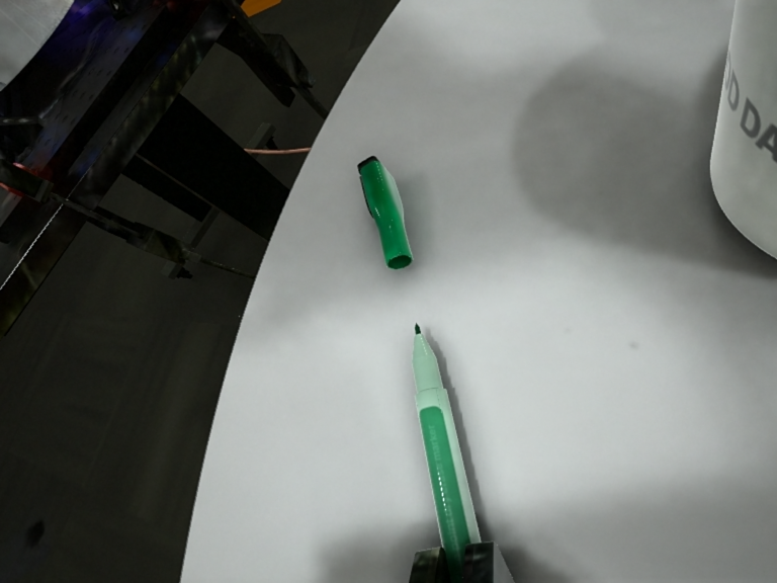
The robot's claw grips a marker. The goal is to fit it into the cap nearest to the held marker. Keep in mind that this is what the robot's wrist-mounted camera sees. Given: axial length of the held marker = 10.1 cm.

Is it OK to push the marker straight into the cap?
Not yet. Swing the marker's back end 3° right, pivoting on its leading end. Then guide it straight in.
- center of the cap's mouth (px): (399, 262)
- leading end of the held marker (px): (416, 322)
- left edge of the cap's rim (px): (388, 265)
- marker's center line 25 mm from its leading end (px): (430, 393)
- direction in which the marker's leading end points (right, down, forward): [-0.15, -0.86, 0.49]
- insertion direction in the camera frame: [-0.21, -0.86, 0.46]
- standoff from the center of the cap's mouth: 24.9 mm
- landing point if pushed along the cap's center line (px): (400, 263)
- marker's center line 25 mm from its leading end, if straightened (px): (434, 392)
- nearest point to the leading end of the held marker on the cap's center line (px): (415, 321)
